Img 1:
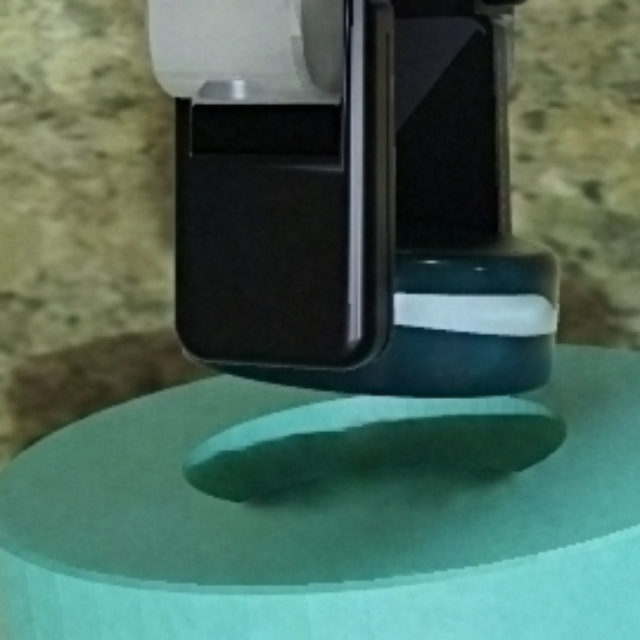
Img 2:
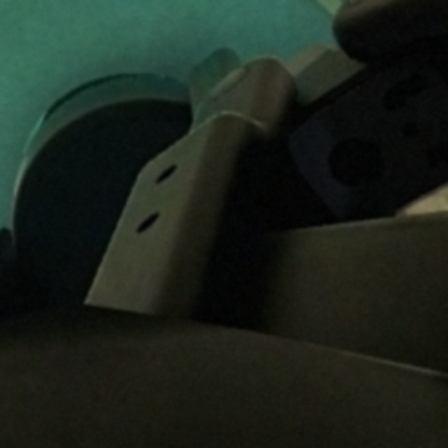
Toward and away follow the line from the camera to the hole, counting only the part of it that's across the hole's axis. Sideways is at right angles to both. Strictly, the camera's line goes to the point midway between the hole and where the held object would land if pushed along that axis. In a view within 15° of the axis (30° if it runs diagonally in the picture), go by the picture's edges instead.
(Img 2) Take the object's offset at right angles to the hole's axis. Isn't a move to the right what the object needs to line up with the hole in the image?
No
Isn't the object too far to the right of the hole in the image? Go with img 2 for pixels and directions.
Yes
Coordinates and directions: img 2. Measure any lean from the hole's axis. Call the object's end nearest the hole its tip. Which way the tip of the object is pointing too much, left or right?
It points too much to the left.
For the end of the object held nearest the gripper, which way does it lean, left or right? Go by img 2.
right
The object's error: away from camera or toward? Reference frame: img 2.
Toward the camera.
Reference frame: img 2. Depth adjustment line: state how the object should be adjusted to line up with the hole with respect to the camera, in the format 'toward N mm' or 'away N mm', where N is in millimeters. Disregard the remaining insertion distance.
away 3 mm
